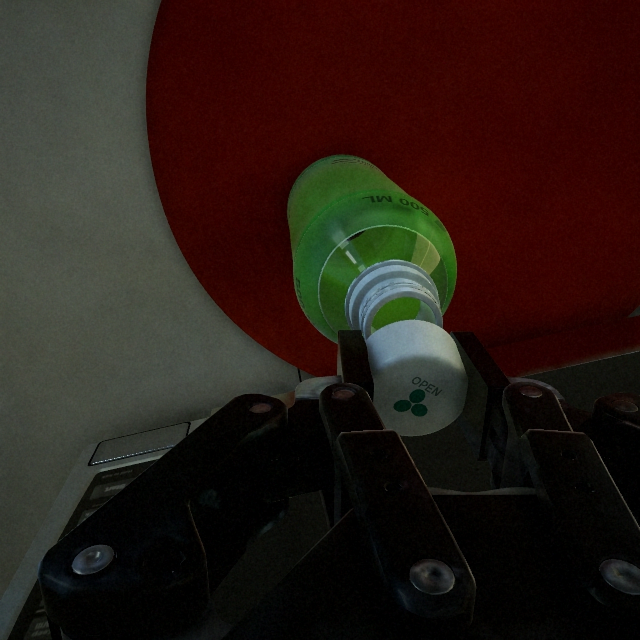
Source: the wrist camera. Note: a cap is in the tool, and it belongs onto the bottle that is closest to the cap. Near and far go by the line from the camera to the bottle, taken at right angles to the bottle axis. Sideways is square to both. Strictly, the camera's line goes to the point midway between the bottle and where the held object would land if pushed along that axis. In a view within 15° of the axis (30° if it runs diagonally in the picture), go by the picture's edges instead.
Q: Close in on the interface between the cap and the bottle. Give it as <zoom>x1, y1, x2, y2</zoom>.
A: <zoom>290, 210, 490, 410</zoom>
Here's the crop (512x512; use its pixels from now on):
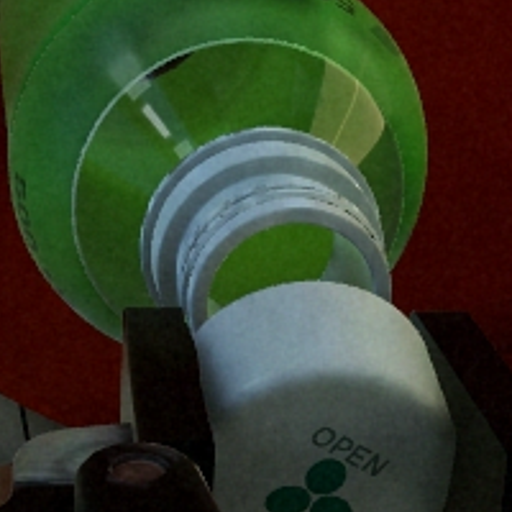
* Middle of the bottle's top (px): [291, 303]
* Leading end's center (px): [299, 384]
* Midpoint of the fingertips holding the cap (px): [291, 385]
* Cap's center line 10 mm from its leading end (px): [311, 438]
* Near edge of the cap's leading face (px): [247, 288]
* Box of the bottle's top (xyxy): [192, 208, 392, 394]
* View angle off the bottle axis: 26°
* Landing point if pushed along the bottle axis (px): [281, 346]
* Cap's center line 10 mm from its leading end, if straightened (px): [318, 424]

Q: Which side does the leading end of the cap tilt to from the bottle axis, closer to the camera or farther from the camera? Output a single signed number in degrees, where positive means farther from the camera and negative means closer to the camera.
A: -8

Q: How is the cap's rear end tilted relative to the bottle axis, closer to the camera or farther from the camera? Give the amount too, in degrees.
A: 8° farther

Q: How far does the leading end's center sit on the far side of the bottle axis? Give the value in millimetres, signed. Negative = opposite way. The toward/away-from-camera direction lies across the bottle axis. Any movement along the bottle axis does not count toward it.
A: 4.6

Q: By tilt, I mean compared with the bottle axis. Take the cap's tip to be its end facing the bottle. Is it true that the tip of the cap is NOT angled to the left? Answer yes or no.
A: yes

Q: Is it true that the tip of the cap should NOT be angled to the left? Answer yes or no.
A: no
